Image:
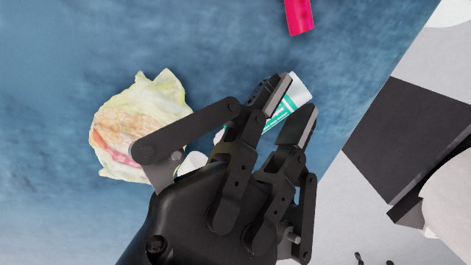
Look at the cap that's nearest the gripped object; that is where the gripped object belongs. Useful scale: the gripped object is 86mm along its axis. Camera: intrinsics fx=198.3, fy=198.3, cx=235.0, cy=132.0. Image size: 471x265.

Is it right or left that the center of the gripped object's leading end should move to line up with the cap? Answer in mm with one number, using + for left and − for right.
6.2
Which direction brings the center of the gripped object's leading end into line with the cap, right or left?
left
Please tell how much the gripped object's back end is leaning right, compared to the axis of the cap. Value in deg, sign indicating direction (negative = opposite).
12
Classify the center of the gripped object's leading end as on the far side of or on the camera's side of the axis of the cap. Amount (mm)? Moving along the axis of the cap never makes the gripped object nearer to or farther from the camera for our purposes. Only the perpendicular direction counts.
3.4 mm to the camera's side
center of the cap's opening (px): (200, 160)
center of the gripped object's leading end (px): (220, 146)
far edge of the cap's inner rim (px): (204, 155)
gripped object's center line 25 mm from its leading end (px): (241, 130)
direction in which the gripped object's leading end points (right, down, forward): [-0.75, 0.57, 0.33]
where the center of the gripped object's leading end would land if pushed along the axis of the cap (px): (204, 166)
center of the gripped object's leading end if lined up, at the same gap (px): (216, 140)
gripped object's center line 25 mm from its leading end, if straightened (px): (236, 126)
